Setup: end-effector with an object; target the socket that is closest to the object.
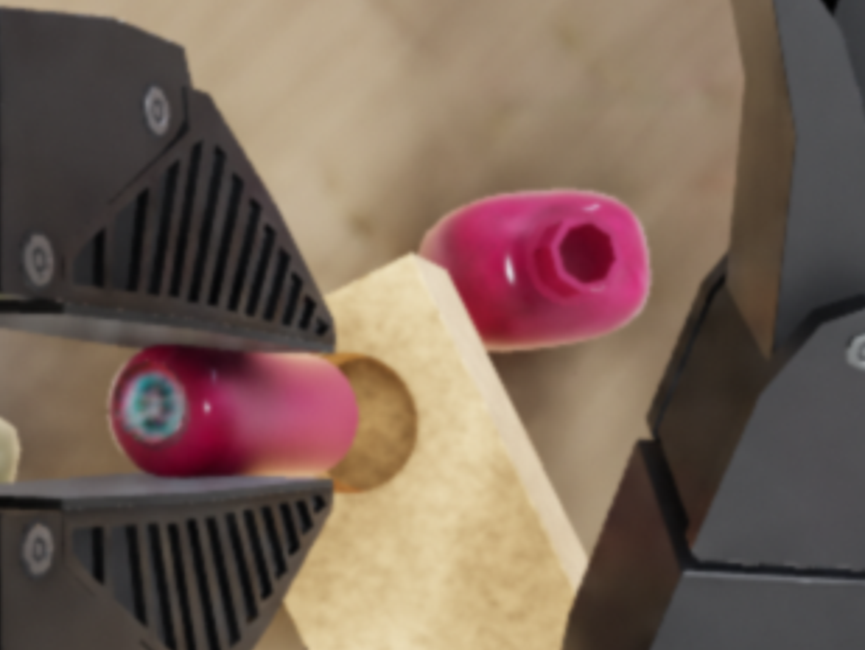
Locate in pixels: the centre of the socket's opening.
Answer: [348, 423]
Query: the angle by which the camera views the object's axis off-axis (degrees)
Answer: 30°
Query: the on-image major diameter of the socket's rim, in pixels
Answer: 143 px
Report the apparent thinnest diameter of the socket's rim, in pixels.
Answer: 138 px
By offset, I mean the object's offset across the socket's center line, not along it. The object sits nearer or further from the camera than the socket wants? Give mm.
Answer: Further, 5.0 mm.
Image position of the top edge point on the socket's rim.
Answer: [349, 352]
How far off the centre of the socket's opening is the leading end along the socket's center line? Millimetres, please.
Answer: 5.4 mm
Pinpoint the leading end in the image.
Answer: [304, 415]
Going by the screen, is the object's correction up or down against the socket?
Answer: The correction is down on the screen.
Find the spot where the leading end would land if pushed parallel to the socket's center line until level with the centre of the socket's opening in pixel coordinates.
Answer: [315, 415]
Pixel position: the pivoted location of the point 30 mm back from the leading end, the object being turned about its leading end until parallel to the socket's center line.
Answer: [234, 412]
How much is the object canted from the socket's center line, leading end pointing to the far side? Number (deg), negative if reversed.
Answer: -13
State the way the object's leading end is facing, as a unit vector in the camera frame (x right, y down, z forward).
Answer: [0.25, -0.07, 0.97]
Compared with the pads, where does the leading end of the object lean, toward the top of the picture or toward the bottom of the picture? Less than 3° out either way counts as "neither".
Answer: neither
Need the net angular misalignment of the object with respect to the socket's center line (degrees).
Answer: 13°
